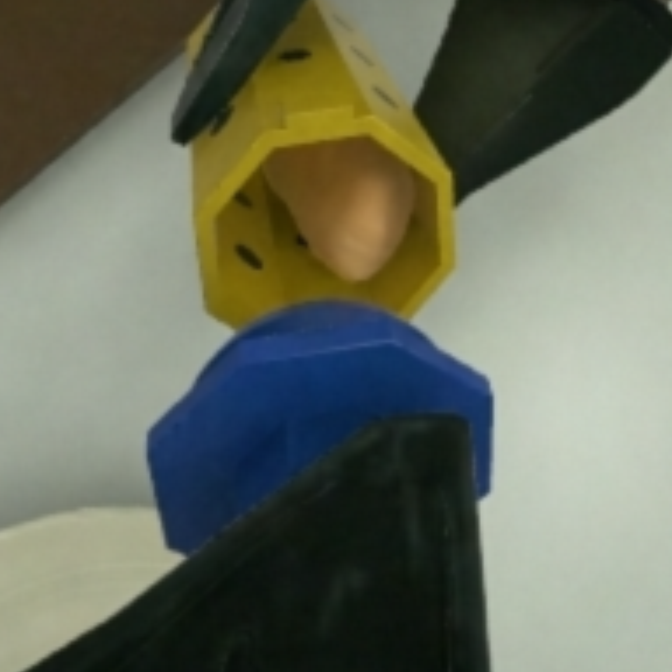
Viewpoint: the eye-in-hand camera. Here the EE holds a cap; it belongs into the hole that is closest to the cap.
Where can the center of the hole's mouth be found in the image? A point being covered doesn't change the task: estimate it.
[329, 244]
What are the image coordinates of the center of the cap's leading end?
[318, 386]
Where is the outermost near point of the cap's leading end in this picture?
[292, 299]
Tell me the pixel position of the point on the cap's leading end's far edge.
[341, 463]
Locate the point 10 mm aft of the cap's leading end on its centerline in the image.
[325, 443]
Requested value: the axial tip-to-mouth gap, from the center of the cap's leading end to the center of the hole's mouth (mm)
28.0
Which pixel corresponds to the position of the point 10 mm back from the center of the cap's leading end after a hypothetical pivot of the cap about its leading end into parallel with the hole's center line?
[328, 432]
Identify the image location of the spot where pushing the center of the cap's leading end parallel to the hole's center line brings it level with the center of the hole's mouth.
[296, 283]
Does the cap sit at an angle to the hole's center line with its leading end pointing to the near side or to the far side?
near side
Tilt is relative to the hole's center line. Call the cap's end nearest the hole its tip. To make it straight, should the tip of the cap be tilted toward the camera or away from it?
The tip should be tilted 10° away from the camera.
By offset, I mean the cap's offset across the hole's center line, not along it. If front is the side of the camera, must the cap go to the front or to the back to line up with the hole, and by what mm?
To the front, 5.7 mm.
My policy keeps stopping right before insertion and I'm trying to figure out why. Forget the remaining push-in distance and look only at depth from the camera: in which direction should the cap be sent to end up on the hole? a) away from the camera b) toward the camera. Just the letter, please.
b
